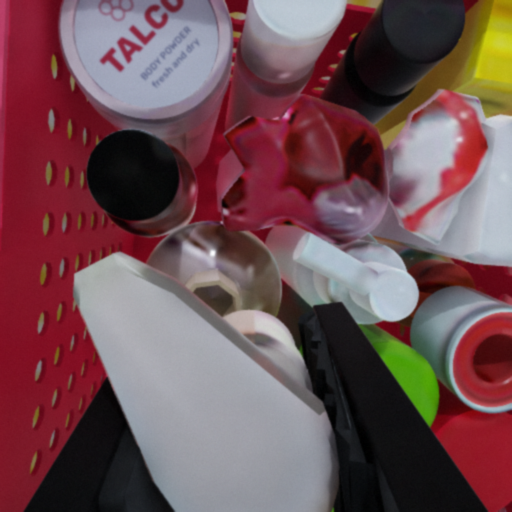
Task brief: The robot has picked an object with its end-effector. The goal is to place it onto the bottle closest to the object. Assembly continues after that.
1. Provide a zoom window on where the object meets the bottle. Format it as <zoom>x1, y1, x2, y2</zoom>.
<zoom>100, 220, 380, 500</zoom>
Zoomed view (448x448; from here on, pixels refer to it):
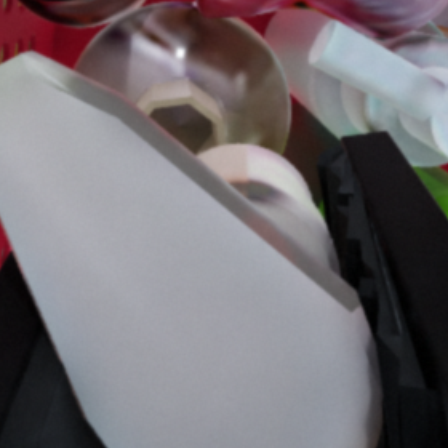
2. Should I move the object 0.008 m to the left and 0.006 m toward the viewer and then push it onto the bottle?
No. Swing the object's back end 5 degrees to the right, pivoting on its leading end. Then make that move, and guide it straight on.
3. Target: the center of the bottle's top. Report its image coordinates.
(176, 145)
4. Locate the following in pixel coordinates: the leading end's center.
(237, 218)
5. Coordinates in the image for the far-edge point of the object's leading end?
(250, 290)
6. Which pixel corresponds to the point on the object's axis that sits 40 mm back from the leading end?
(245, 372)
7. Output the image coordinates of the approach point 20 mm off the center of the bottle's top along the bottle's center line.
(178, 176)
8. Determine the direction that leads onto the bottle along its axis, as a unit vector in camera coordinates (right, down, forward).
[-0.12, -0.12, 0.99]
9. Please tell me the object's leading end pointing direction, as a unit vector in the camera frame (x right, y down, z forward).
[-0.03, -0.13, 0.99]
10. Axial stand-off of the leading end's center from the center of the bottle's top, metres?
Can't tell exactly when looking along the axis: about 0.018 to 0.032 m. A look from the side would settle it.
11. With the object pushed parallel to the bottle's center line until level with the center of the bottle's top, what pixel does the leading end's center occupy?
(223, 169)
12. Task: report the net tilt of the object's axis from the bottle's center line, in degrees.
5 degrees
